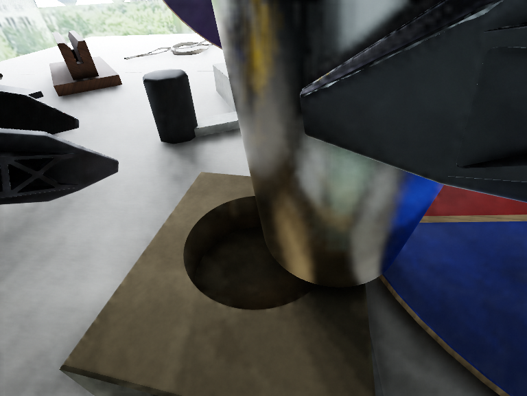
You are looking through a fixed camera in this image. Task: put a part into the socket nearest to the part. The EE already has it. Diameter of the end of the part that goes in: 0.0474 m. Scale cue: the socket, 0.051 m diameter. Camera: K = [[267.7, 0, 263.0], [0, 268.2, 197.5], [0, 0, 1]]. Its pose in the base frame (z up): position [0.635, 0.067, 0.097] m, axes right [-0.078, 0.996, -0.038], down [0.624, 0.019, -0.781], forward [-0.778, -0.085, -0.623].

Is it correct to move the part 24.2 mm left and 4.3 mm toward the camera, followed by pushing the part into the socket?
Not yet. Swing the part's tail end 4 degrees away from the camera, pivoting on its leading end. Then make that move, and push it straight in.

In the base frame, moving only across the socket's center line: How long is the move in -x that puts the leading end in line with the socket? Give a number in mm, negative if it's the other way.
-3.4

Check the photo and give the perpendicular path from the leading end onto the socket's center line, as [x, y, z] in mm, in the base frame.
[3.4, -24.3, 0.0]

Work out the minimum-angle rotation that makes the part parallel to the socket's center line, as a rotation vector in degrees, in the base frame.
[-1, -4, 0]
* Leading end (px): (327, 229)
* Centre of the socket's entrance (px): (257, 240)
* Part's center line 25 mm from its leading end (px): (336, 171)
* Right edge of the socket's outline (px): (331, 245)
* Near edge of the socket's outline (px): (245, 309)
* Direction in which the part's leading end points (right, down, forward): [0.06, 0.74, 0.67]
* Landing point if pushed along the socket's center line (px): (326, 235)
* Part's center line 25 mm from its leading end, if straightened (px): (337, 168)
